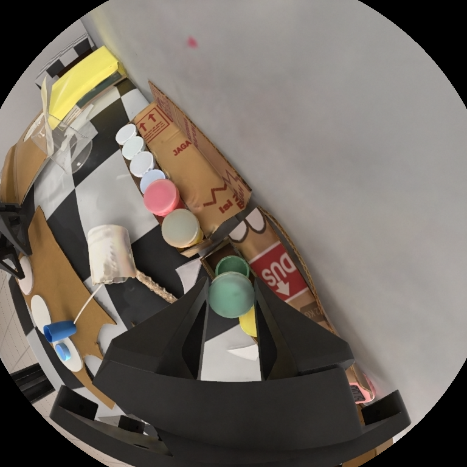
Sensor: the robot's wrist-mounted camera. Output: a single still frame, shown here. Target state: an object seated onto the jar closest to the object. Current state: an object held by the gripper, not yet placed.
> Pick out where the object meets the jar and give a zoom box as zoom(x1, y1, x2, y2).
zoom(180, 220, 310, 350)
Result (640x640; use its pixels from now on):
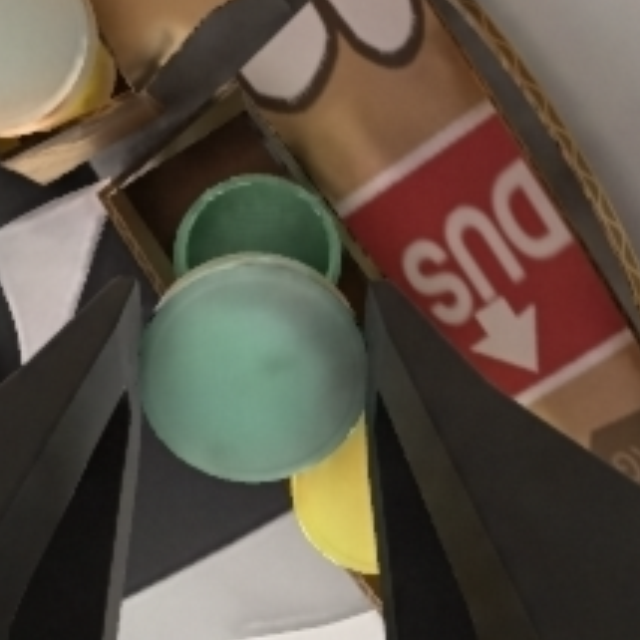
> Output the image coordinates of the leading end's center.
[253, 359]
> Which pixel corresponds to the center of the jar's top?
[257, 258]
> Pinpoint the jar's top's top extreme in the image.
[257, 174]
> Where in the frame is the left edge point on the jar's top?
[173, 257]
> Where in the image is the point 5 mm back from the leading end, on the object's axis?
[253, 369]
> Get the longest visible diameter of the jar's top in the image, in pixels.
168
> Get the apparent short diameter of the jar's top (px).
165
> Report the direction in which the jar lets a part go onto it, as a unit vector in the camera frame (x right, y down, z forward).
[0.00, 0.15, 0.99]
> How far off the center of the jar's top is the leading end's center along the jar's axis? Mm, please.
Unclear when looking along the axis: probably 0 to 13 mm. A look from the side would settle it.
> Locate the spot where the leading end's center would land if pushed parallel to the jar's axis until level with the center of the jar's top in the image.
[254, 346]
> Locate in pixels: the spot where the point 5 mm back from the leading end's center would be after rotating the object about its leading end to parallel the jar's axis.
[252, 365]
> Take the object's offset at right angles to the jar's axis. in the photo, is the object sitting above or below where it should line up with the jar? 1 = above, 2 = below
2
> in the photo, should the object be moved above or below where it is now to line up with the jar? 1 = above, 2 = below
1
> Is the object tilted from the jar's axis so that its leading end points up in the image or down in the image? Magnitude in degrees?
6° up
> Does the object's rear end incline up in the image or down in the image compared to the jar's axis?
Down
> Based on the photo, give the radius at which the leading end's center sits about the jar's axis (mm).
14
